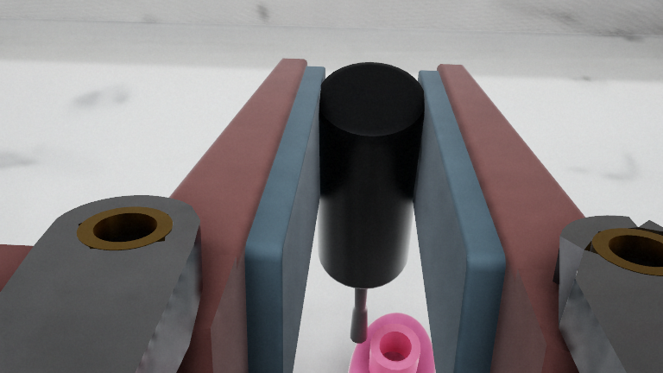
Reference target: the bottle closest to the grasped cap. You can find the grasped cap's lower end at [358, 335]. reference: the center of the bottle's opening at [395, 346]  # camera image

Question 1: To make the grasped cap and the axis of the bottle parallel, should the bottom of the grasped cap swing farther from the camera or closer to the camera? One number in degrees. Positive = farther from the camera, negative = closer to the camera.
1

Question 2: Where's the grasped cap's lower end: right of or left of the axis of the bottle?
left

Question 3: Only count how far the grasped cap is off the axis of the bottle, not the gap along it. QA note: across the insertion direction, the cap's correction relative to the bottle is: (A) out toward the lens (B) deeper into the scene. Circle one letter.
A

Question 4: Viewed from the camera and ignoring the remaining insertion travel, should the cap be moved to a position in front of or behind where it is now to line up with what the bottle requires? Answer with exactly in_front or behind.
in_front

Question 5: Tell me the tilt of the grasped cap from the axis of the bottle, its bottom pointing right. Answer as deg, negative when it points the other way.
0

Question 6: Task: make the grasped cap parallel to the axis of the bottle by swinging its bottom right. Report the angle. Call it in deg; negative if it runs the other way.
0
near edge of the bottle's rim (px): [394, 361]
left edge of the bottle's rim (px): [379, 344]
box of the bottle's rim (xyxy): [379, 331, 411, 361]
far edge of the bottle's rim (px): [396, 331]
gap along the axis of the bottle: 1 mm
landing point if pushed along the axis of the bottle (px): [358, 337]
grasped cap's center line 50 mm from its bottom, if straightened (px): [363, 199]
